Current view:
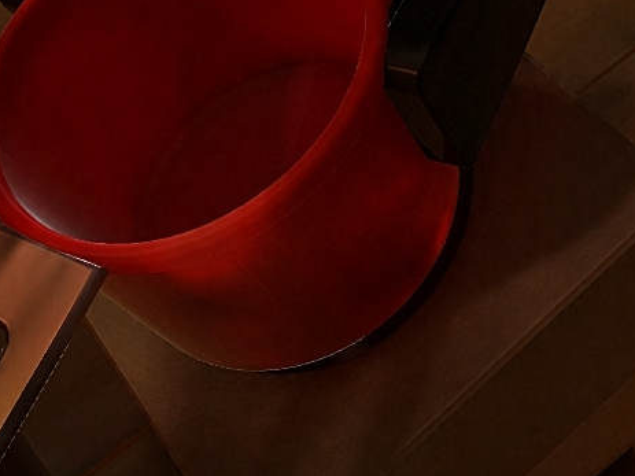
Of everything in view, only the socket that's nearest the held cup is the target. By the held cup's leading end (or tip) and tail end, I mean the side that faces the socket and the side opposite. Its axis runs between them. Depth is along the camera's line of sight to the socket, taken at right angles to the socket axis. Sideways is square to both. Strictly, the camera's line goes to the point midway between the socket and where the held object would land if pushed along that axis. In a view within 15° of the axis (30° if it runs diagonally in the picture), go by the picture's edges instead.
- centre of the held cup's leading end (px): (288, 203)
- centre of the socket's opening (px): (304, 200)
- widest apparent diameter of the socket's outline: 355 px
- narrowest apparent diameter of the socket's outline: 290 px
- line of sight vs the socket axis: 35 deg
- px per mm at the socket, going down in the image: 7.0
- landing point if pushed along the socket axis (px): (307, 219)
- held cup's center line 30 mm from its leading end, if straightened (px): (176, 103)
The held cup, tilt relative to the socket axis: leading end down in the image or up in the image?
down
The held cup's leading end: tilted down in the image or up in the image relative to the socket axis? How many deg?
down, 5 deg
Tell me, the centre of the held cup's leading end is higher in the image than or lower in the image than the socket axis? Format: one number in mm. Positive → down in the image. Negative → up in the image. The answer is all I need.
2
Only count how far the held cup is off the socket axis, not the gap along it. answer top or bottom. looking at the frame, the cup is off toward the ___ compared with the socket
bottom
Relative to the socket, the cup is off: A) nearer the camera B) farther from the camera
A
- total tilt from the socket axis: 6 deg
